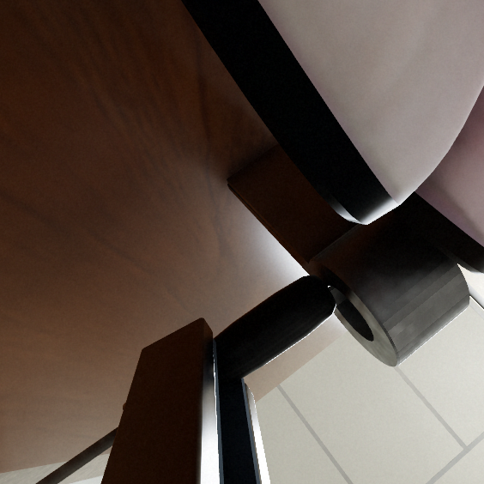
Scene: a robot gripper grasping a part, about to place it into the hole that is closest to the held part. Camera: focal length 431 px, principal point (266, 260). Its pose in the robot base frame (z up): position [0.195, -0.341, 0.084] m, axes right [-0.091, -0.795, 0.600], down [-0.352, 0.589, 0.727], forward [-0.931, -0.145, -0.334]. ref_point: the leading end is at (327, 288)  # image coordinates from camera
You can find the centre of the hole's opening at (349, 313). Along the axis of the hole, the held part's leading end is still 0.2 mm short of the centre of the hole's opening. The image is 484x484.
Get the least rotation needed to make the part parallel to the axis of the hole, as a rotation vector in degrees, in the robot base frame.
[2, 0, 2]
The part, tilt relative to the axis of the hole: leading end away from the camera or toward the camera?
Away
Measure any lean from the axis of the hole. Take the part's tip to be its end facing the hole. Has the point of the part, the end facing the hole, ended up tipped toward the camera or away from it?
Away from it
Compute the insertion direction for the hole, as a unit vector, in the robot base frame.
[0.00, -1.00, 0.00]
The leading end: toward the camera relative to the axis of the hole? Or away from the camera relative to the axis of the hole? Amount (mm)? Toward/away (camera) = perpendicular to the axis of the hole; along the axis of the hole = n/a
Away, 1.8 mm
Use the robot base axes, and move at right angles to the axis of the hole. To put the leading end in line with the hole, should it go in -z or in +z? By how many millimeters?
+z, 9.8 mm
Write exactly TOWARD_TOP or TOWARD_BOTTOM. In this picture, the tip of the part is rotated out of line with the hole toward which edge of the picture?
TOWARD_BOTTOM
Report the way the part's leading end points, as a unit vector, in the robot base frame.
[-0.03, -1.00, 0.04]
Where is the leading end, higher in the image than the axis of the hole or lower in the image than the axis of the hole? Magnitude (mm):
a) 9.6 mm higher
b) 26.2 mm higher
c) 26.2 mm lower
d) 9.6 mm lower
a
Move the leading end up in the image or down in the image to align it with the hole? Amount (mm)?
Down, 9.6 mm
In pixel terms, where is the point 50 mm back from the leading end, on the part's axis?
(184, 387)
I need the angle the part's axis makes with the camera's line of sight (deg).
76 degrees
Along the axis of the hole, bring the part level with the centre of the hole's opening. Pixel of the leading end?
(328, 288)
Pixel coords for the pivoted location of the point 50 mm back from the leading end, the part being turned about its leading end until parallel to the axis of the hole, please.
(190, 394)
